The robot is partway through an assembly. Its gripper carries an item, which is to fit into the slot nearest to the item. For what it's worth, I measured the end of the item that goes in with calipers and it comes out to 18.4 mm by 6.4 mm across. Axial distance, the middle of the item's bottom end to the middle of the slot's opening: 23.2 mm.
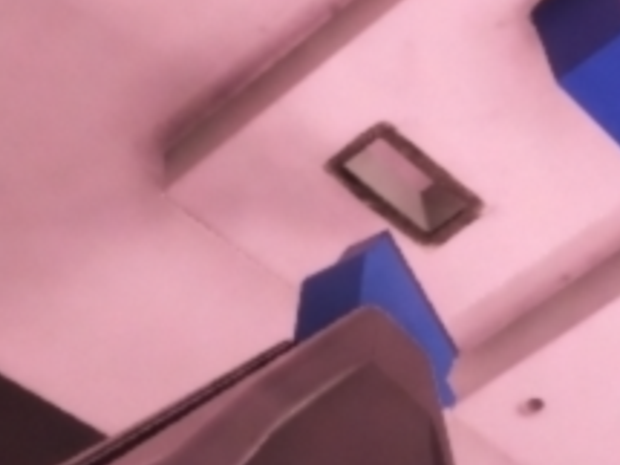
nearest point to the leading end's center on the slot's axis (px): x=427, y=305

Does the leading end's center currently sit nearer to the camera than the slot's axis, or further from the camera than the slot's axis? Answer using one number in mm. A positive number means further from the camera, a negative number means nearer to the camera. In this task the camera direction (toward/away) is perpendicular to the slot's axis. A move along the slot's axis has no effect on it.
-1.8

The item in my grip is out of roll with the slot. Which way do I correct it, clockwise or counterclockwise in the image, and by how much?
Counterclockwise, by 9°.

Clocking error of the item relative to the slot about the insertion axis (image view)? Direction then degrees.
CW 9 deg
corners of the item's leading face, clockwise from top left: x=346, y=247, x=388, y=228, x=459, y=351, x=417, y=368

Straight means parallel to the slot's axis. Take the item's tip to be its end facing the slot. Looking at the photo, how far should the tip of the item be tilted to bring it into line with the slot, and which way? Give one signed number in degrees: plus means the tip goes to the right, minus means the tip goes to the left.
-18°
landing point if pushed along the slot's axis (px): x=383, y=182
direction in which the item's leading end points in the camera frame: [0.27, -0.28, 0.92]

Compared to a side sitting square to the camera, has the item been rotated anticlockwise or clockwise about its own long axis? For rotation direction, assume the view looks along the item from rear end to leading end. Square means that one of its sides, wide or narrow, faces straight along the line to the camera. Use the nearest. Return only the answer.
clockwise
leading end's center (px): x=402, y=299

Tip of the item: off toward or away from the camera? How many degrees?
Away, 22°

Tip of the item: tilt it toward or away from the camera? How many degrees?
Toward, 22°
